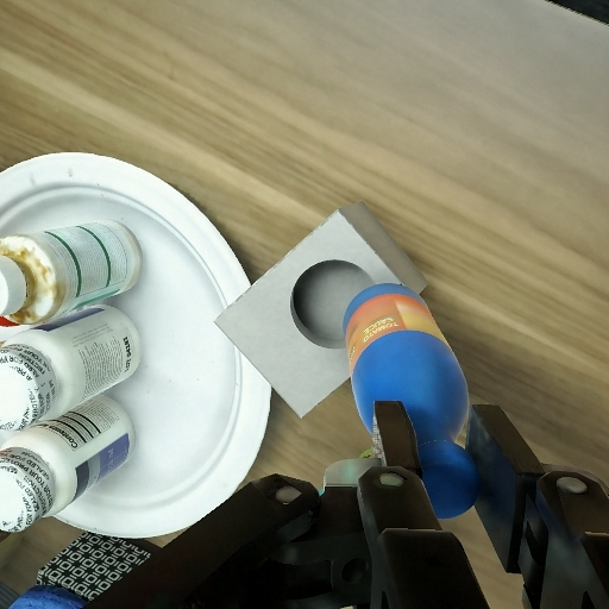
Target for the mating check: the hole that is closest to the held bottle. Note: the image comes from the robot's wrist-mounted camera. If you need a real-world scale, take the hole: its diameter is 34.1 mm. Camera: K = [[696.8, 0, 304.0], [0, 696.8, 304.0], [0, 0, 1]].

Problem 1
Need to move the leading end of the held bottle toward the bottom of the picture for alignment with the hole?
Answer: no

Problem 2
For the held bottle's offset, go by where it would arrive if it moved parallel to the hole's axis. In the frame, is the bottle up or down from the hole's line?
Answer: It's down from the line in the frame.

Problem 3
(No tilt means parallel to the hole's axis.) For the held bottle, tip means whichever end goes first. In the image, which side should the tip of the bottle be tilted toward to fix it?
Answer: Right

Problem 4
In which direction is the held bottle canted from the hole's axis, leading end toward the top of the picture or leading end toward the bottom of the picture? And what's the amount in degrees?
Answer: up, 10 degrees

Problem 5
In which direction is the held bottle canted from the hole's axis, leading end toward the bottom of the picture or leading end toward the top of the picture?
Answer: up

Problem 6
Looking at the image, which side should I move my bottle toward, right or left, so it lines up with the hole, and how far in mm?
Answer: Left, 19 mm

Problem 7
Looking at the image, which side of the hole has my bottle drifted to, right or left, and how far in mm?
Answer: Right, 19 mm
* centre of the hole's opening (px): (335, 304)
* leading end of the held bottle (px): (386, 324)
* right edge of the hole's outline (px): (380, 305)
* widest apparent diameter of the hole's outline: 91 px
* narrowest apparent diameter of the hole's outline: 89 px
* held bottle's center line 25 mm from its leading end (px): (395, 349)
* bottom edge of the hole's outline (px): (334, 349)
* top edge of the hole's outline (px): (335, 259)
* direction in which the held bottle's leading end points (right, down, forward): [-0.01, -0.31, 0.95]
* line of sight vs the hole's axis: 8 degrees

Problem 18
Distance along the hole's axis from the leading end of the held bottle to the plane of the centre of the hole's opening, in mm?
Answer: Hard to tell when looking along the axis: probably 0 to 21 mm. A side view would help.
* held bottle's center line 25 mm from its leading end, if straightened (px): (392, 337)
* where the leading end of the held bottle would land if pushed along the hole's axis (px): (385, 322)
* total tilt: 10 degrees
